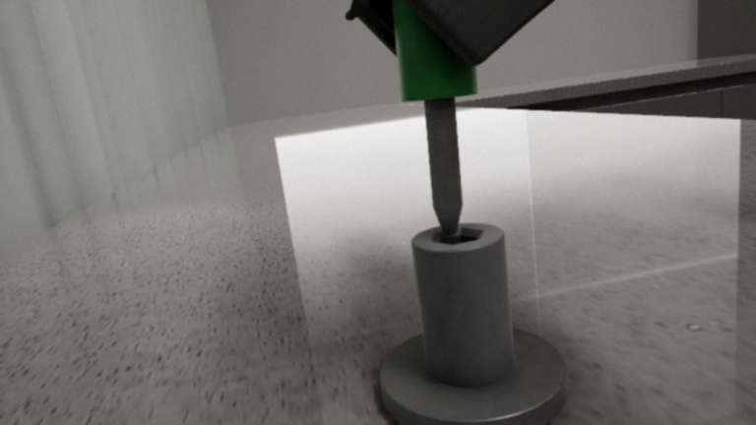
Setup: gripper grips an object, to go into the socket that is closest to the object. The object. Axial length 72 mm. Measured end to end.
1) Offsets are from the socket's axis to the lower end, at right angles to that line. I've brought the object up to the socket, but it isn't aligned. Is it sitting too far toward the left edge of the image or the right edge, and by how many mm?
The left edge, 1.6 mm
